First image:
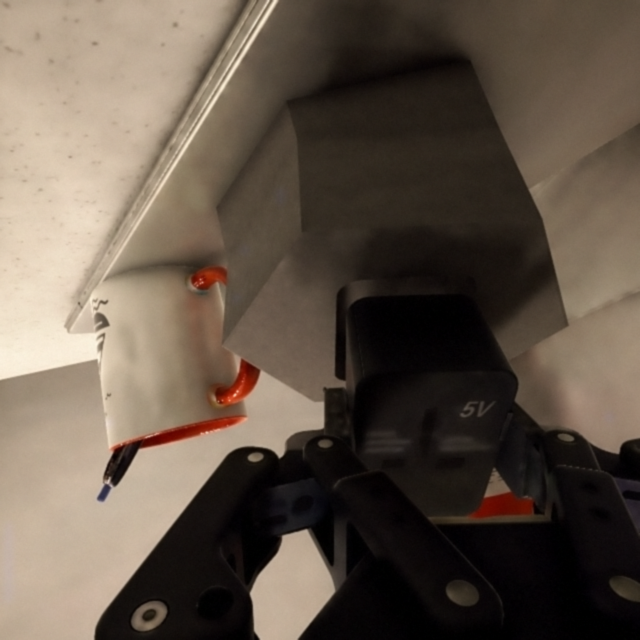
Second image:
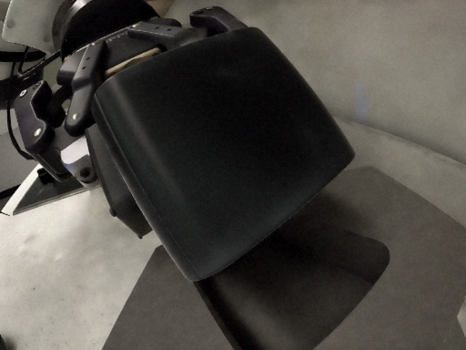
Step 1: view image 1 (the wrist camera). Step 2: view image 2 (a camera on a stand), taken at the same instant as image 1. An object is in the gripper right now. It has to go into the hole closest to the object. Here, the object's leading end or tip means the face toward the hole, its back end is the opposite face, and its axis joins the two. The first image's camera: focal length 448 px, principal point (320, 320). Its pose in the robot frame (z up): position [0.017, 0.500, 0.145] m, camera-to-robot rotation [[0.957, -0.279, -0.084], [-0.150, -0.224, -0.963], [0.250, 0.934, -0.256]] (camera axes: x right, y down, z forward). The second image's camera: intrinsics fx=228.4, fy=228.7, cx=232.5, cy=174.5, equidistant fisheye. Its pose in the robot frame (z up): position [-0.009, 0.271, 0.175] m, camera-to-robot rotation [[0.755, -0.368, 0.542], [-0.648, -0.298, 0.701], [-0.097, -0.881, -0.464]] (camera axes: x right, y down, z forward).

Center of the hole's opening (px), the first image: (396, 337)
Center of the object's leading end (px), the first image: (404, 374)
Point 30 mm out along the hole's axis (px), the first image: (408, 403)
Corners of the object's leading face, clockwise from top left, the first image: (346, 295), (481, 291), (450, 435), (344, 438)
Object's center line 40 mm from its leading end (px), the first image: (424, 456)
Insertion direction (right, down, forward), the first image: [-0.06, -0.83, 0.56]
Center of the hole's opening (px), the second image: (262, 258)
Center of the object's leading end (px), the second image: (244, 218)
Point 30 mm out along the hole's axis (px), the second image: (228, 187)
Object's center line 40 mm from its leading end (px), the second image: (179, 121)
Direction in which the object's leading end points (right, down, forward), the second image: [0.56, 0.83, -0.06]
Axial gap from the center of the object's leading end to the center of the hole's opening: 17.7 mm
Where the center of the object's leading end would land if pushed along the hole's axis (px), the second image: (263, 256)
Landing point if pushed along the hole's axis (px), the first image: (398, 336)

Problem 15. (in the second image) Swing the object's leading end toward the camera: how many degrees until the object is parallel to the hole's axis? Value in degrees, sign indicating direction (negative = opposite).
-19

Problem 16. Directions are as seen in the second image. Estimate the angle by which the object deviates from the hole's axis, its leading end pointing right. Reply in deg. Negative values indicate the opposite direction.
8

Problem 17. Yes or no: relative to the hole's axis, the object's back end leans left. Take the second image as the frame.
Yes

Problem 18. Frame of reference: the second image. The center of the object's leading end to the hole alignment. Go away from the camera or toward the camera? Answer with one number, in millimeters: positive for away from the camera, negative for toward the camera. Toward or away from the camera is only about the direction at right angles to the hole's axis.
-0.6
